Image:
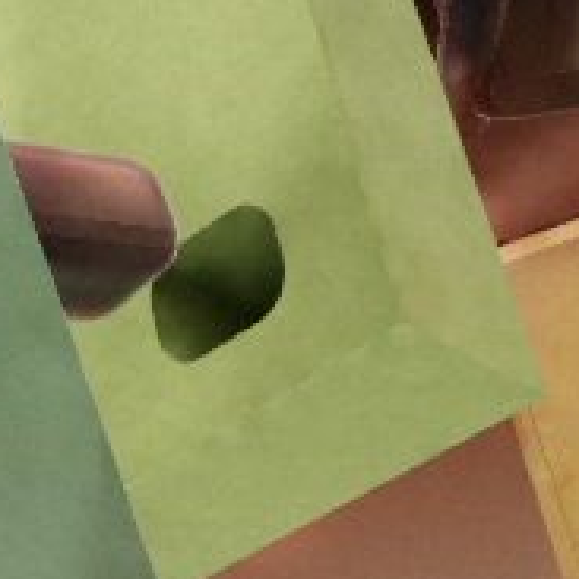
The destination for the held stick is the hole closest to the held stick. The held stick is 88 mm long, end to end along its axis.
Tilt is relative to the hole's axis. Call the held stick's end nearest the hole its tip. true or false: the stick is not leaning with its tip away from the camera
false
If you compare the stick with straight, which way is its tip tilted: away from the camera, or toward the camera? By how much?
Away from the camera, 5 degrees
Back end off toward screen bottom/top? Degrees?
Toward screen bottom, 14°
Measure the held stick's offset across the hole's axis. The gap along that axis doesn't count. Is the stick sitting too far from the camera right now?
No
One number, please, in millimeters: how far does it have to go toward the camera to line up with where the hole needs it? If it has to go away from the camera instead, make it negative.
-2.1 mm
